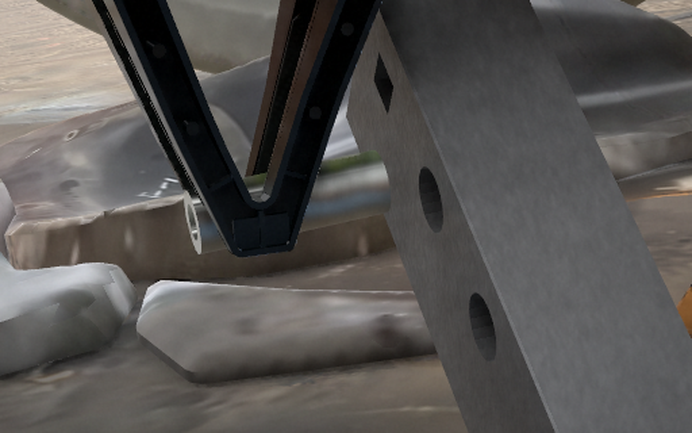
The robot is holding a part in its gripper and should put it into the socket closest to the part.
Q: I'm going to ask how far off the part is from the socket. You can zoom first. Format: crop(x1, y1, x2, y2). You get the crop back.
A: crop(180, 40, 520, 380)
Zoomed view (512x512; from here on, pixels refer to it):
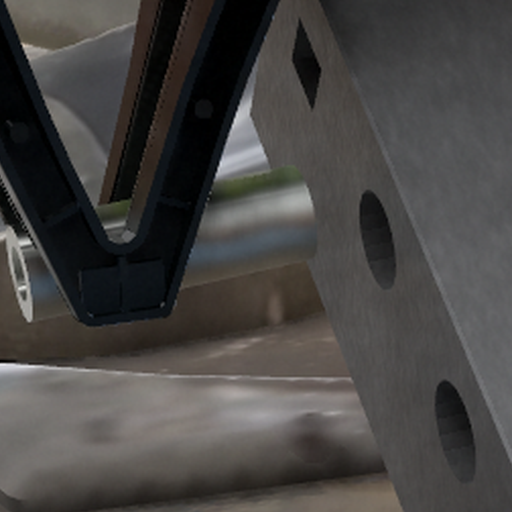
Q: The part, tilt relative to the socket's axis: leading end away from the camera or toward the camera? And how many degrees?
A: Toward, 0.3°
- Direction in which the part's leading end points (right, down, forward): [0.95, -0.21, 0.24]
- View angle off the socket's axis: 72.6°
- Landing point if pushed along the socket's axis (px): (353, 201)
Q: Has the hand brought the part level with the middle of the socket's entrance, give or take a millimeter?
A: No
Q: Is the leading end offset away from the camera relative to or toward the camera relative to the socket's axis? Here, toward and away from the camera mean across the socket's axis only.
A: Away
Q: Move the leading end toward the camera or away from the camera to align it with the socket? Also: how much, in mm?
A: Toward, 7 mm
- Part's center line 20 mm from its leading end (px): (168, 241)
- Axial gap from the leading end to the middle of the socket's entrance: 8 mm
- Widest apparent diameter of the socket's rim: 102 px
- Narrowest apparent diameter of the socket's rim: 30 px
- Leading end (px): (300, 212)
